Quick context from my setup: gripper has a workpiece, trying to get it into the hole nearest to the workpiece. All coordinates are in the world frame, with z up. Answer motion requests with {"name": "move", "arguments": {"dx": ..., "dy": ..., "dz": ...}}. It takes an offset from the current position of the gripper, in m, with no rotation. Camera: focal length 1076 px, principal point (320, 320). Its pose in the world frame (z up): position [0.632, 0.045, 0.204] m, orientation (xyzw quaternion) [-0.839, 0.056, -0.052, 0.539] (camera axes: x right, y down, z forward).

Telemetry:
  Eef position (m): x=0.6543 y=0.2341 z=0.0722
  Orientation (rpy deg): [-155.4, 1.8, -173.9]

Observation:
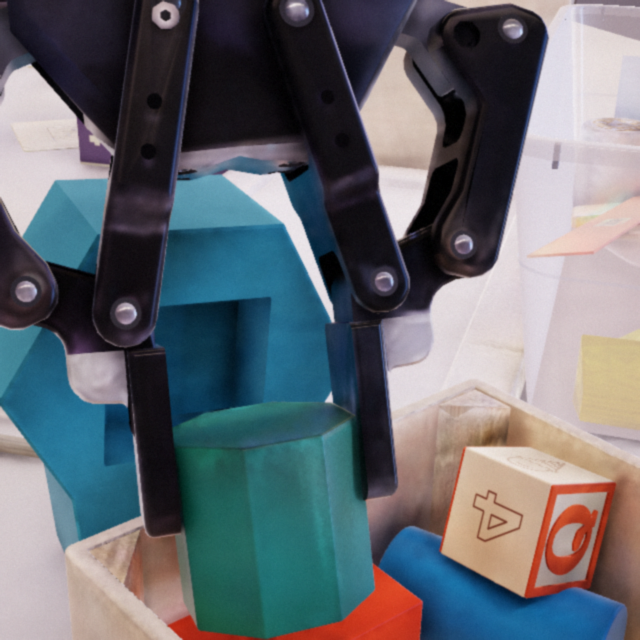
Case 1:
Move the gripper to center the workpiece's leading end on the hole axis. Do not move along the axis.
{"name": "move", "arguments": {"dx": -0.0004, "dy": -0.0001, "dz": 0.0083}}
